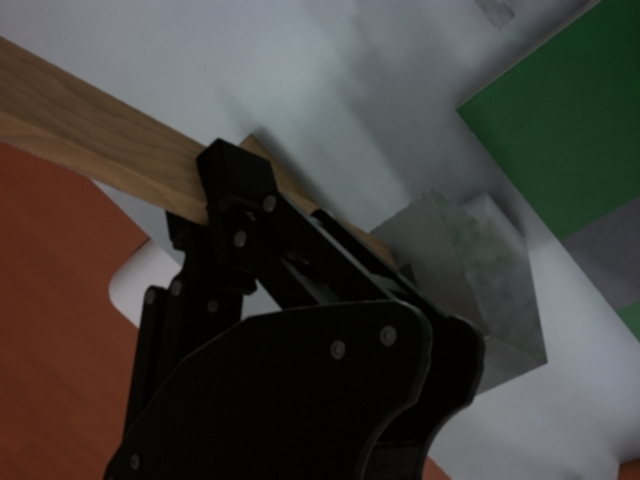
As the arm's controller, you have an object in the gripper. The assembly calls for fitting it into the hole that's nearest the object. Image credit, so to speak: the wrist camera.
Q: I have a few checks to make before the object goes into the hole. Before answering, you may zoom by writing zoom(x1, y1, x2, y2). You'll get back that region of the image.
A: zoom(320, 210, 530, 420)
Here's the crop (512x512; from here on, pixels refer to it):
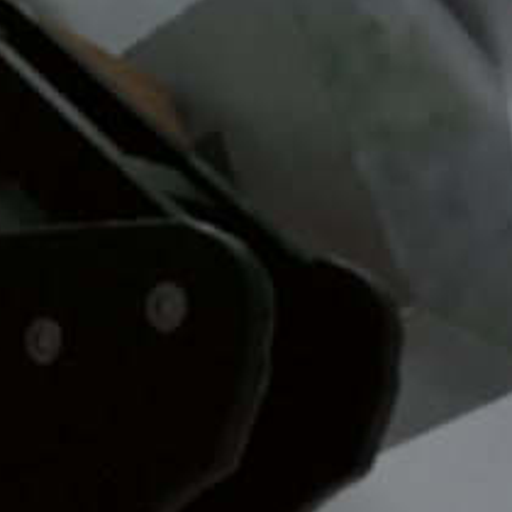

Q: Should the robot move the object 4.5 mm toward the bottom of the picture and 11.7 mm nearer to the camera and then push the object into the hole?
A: Not yet. Twist the object 6° clockwise, as seen from its back end. Then make that move, and guide it straight in.

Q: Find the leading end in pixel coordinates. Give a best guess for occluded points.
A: (171, 154)

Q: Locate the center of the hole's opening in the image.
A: (220, 215)

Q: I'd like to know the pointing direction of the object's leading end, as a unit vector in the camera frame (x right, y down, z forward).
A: [0.67, 0.32, 0.67]

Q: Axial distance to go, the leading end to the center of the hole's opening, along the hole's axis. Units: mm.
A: 1.2 mm

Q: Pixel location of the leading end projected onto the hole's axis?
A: (215, 212)

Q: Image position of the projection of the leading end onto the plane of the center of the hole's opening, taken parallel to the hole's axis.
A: (176, 157)
